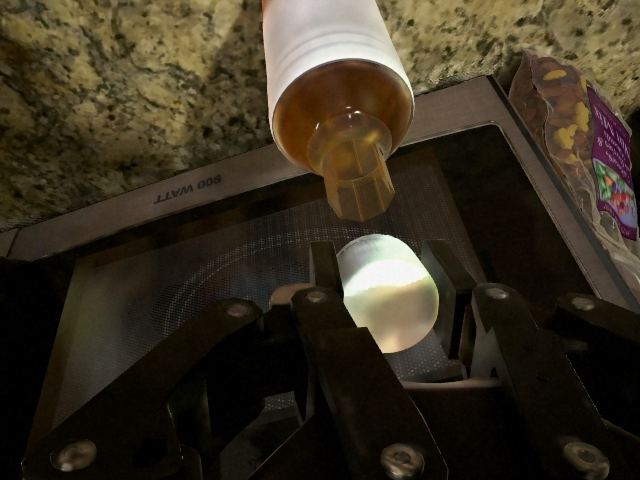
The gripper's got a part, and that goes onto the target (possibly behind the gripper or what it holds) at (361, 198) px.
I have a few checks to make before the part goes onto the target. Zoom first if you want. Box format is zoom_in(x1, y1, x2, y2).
zoom_in(220, 130, 550, 460)
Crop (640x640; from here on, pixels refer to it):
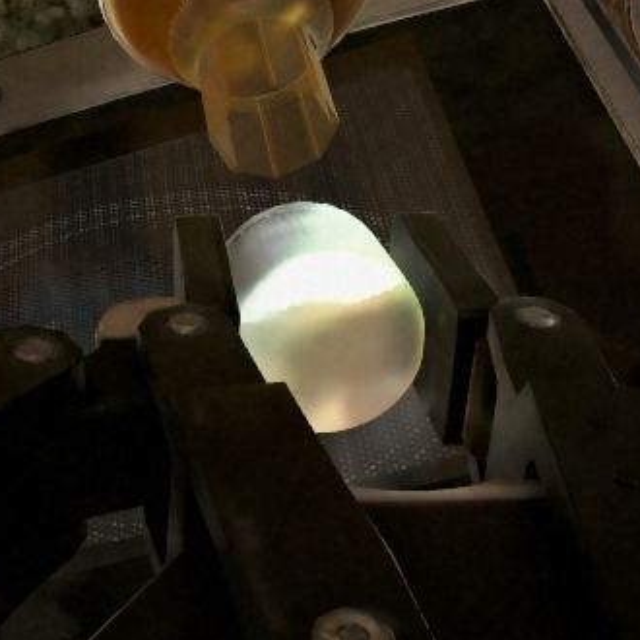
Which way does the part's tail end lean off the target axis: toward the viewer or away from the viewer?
Toward
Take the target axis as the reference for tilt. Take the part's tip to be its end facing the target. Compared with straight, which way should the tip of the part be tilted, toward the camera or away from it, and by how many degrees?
Toward the camera, 27°
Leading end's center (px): (300, 286)
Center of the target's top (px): (275, 131)
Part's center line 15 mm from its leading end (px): (315, 326)
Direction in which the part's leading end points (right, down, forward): [-0.06, -0.34, 0.94]
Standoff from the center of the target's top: 38 mm
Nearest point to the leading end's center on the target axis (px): (312, 284)
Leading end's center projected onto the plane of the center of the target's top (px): (264, 134)
